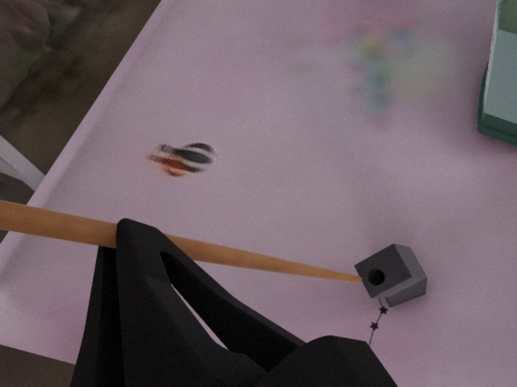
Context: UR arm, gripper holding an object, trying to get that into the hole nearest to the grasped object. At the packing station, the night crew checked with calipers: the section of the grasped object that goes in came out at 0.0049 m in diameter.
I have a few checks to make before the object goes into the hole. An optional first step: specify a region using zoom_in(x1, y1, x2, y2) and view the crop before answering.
zoom_in(320, 220, 420, 320)
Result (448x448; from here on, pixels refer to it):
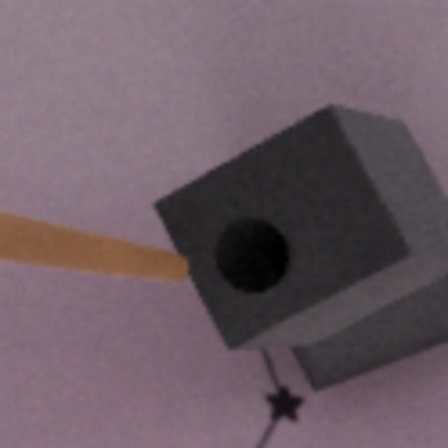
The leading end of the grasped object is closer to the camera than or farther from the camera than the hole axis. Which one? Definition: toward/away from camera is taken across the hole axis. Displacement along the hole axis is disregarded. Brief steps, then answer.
Leading end at (177, 268), hole at (251, 255)
Gap along the axis ≈ 13.0 mm
Pushed straight in, it lands at (208, 268)
Its miss has a component of 43.2 px farther from the camera
Scale that way ≈ 7.04 px/mm
Offset = 43.2 / 7.04 = 6.1 mm
Answer: Farther
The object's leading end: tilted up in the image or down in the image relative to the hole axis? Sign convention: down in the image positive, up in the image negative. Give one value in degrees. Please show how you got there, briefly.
Leading end at (177, 268)
50 mm back along its center line: (29, 241)
If it were straight, that would be at (37, 265)
The difference has a component of 24.3 px up in the image
At about 8.68 px/mm, that's 24.3 / 8.68 = 2.8 mm
Its back end leans asin(2.8 / 50) = 3° that way, so its leading end points down in the image
Answer: 3
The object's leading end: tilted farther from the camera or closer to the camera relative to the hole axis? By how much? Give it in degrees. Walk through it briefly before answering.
If it were straight, the object would be seen about 19° from end-on
It's seen about 20° from end-on
Its back end leans 20 - 19 = 1° farther from the camera, so its leading end points closer to the camera
Answer: Closer, 1°
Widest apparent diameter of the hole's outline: 77 px
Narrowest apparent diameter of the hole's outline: 72 px
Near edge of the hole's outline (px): (288, 256)
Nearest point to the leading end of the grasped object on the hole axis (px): (222, 254)
